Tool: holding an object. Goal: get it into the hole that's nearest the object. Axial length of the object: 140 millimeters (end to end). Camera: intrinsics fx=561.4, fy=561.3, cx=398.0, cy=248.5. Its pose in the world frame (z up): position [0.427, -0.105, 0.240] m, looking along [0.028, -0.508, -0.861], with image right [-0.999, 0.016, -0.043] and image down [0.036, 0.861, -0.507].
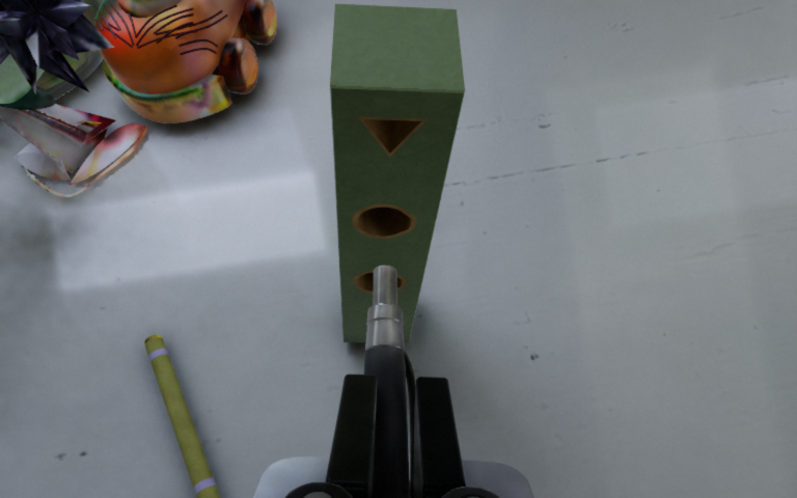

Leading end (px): (385, 269)
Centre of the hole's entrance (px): (384, 222)
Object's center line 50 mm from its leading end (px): (384, 474)
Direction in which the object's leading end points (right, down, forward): [-0.01, -0.89, 0.46]
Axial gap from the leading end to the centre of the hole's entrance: 22 mm
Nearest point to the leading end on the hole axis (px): (384, 288)
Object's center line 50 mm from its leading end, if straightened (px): (386, 473)

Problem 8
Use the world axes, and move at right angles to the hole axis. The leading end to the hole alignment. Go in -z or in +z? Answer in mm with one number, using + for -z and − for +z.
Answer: +11

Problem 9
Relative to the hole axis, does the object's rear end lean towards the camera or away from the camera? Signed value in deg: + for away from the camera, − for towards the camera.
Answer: +3

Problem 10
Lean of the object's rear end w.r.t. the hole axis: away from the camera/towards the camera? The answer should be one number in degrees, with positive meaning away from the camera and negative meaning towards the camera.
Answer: +3

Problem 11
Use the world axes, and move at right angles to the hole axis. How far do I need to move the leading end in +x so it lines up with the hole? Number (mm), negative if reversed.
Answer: +1

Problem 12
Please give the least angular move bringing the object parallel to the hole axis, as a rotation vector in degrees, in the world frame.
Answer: [3, 0, 1]

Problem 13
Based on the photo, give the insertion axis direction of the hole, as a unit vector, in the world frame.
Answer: [0.00, -1.00, 0.00]

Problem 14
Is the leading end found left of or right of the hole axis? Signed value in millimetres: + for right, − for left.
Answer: 0

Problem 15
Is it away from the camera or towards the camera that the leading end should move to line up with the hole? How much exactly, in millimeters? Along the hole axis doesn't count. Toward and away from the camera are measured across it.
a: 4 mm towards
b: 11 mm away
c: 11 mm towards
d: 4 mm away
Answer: b

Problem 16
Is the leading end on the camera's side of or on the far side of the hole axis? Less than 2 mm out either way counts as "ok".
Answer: Camera's side

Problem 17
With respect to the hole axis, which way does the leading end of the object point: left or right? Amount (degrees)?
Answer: 0 degrees

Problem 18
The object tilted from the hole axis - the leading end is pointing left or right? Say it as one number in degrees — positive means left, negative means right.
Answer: 0

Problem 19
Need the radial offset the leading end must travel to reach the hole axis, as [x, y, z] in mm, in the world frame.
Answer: [0.8, 0.0, -10.8]
